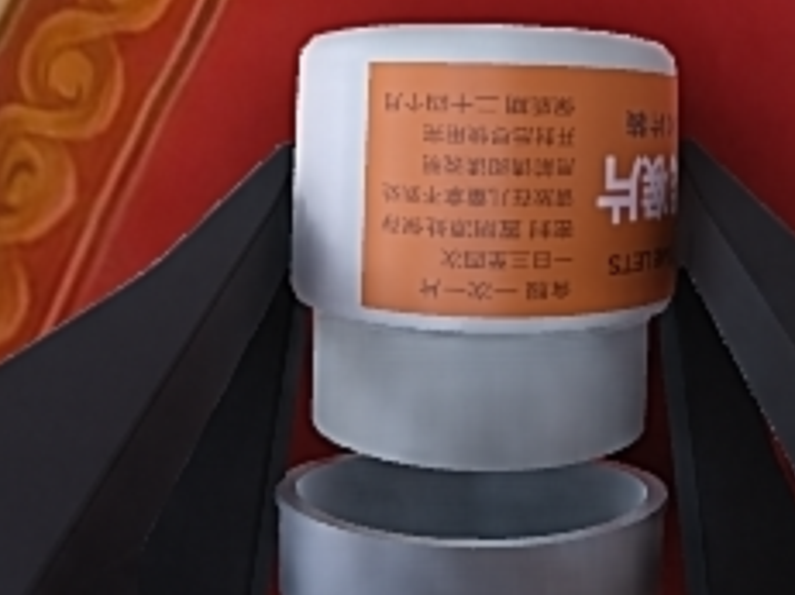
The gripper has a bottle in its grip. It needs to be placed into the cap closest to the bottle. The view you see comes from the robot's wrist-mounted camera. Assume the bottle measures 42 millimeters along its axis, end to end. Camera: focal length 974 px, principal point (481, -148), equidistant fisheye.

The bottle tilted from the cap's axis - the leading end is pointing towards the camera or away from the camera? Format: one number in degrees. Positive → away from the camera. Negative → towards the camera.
4
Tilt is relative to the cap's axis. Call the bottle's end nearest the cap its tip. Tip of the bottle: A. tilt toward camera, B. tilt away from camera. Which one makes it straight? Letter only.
A
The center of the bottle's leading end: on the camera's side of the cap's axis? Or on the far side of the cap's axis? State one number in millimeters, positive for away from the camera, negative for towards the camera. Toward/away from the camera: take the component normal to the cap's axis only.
0.5
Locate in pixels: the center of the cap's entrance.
(471, 488)
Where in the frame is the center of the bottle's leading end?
(478, 420)
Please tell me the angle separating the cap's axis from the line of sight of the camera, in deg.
74°
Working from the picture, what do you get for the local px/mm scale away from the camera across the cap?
2.3
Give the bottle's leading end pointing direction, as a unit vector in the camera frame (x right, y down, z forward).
[-0.03, 0.95, -0.30]
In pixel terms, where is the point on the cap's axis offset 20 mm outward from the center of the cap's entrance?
(474, 315)
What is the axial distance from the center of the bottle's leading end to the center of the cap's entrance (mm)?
8.0 mm
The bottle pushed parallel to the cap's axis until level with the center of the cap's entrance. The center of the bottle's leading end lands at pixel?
(477, 487)
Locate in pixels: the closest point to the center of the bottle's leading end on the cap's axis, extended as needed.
(473, 420)
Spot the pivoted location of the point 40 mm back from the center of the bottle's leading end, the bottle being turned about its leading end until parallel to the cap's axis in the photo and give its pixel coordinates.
(484, 67)
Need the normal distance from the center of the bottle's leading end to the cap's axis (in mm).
0.8 mm
